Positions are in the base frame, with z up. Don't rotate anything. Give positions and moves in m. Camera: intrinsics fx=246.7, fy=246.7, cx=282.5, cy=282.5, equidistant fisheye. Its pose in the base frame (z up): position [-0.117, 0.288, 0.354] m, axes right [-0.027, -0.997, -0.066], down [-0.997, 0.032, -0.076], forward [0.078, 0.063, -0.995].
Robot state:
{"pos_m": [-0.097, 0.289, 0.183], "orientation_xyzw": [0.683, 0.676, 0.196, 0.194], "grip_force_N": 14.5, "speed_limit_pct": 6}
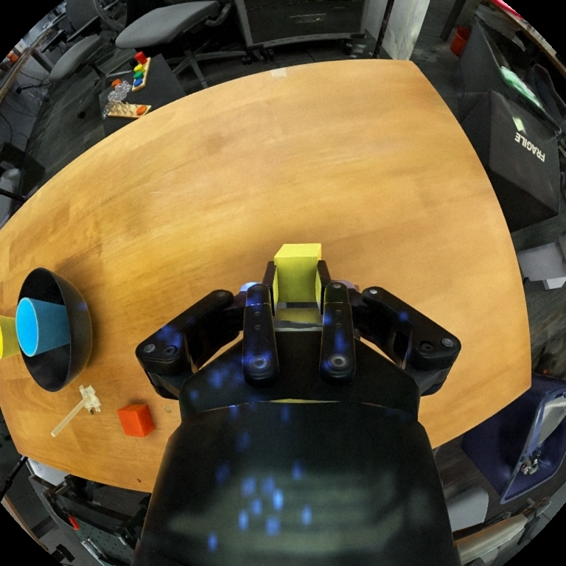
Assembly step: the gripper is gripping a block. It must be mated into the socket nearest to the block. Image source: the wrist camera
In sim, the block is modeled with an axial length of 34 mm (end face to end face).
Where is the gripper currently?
[-0.097, 0.289, 0.183]
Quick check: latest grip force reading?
14.5 N
